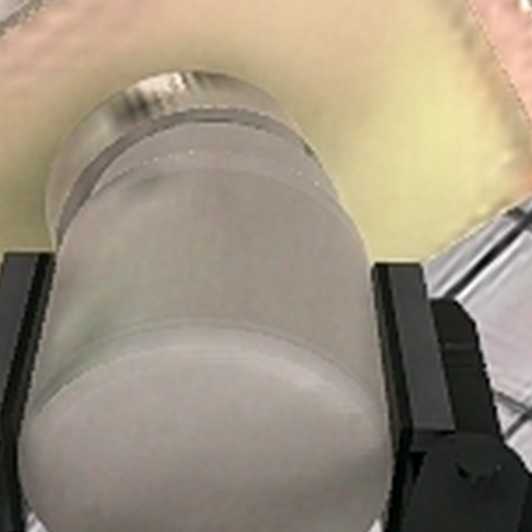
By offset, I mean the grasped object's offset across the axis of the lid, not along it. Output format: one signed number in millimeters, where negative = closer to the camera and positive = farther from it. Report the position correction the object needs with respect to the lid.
3

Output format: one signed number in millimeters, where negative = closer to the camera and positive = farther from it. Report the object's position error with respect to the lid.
-3

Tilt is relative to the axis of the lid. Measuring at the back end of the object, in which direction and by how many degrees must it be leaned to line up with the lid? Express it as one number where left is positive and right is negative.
-15°

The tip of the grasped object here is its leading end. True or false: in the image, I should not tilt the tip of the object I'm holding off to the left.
False

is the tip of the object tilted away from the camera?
yes

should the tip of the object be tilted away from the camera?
no

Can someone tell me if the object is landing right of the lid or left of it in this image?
It's landing right of it.
